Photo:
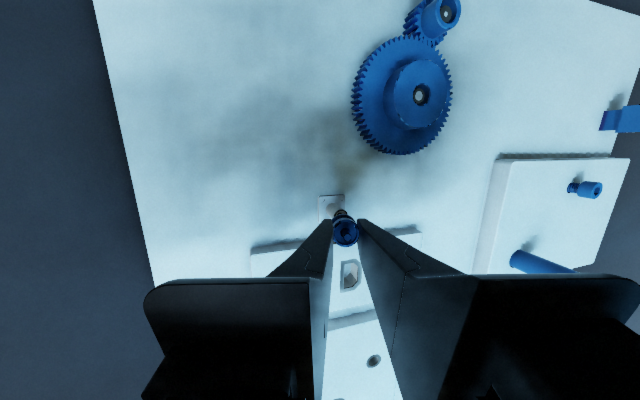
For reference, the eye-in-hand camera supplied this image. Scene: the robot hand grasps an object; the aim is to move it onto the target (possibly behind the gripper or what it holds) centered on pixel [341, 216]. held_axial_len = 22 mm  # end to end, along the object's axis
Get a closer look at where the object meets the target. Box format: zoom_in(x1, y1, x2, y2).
zoom_in(310, 180, 410, 280)
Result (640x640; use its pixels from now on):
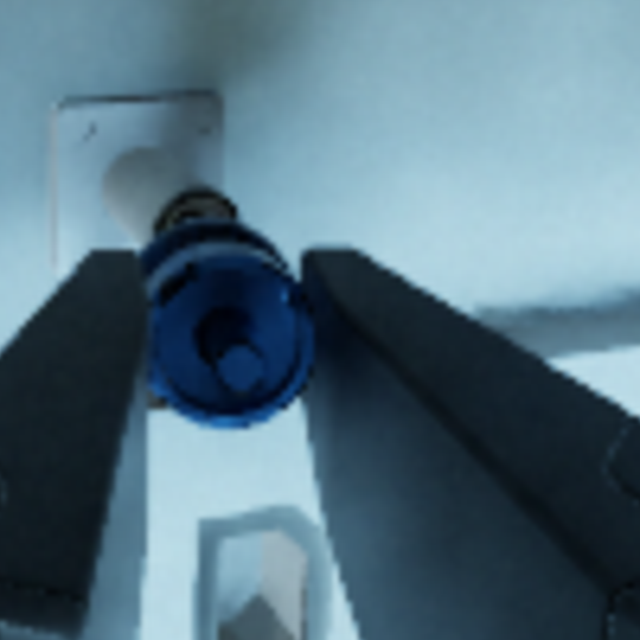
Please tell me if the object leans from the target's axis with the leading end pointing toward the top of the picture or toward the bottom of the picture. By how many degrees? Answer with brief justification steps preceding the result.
Leading end at x=208, y=300
20 mm back along its center line: x=236, y=360
If it were straight, that would be at x=313, y=398
The difference has a component of 41.5 px toward the top of the picture
At about 12.82 px/mm, that's 41.5 / 12.82 = 3.2 mm
Its tail end leans asin(3.2 / 20) = 9° that way, so its leading end points toward the bottom of the picture
Answer: 9 degrees down
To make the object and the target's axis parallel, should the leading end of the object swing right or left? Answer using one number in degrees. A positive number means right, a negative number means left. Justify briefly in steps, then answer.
Leading end at x=208, y=300
20 mm back along its center line: x=236, y=360
If it were straight, that would be at x=313, y=398
The difference has a component of 72.3 px left
At about 12.84 px/mm, that's 72.3 / 12.84 = 5.6 mm
Its tail end leans asin(5.6 / 20) = 16° that way, so its leading end points right
Answer: -16
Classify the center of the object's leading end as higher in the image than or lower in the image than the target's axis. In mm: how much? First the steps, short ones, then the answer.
Leading end at x=208, y=300, target at x=198, y=235
Gap along the axis ≈ 2.8 mm
Pushed straight on, it lands at x=197, y=289
Its miss has a component of 53.2 px toward the bottom of the picture
Scale that way ≈ 10.76 px/mm
Offset = 53.2 / 10.76 = 4.9 mm
Answer: 4.9 mm lower
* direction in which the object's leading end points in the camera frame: [0.01, -0.09, 1.00]
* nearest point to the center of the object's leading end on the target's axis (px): x=211, y=246
